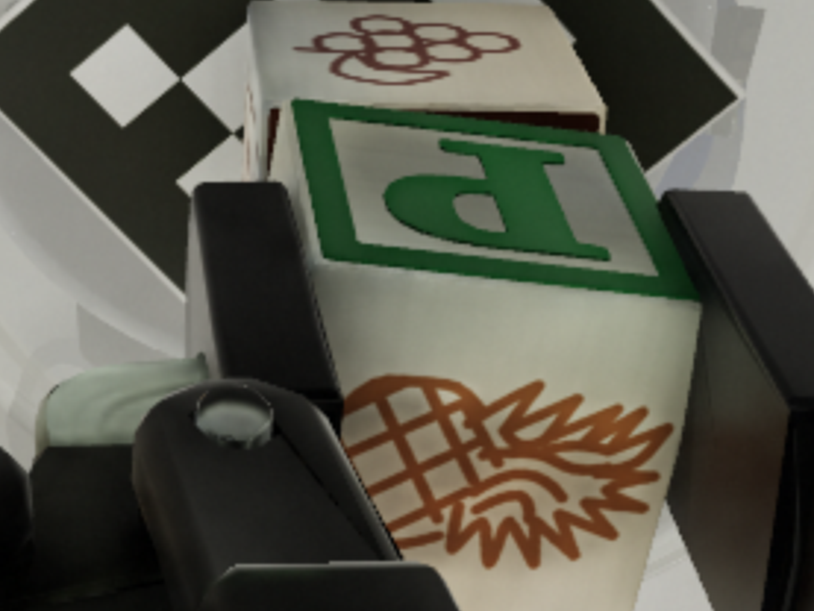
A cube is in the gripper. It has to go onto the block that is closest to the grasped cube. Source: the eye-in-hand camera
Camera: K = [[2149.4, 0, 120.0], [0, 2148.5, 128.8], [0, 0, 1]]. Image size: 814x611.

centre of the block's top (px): x=424, y=262
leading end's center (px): x=423, y=267
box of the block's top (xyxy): [248, 99, 611, 416]
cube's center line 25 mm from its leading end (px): x=469, y=423
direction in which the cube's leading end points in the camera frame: [-0.01, -0.41, 0.91]
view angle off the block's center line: 25°
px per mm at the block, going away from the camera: 10.4
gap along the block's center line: 2.3 mm
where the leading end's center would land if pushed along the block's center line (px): x=420, y=256

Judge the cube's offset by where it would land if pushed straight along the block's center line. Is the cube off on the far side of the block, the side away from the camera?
No

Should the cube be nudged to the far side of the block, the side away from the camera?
Yes

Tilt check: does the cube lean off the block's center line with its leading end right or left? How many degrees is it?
0°

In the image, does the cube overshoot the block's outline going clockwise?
Yes.

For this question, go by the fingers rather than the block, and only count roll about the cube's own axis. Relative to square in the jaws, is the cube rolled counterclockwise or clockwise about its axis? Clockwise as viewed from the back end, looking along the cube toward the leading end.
clockwise

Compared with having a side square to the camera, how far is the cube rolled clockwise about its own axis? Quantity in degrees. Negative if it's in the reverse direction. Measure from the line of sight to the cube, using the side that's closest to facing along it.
+25

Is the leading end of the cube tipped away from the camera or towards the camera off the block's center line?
towards

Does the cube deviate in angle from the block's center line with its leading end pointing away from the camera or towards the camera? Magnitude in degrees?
towards, 4°
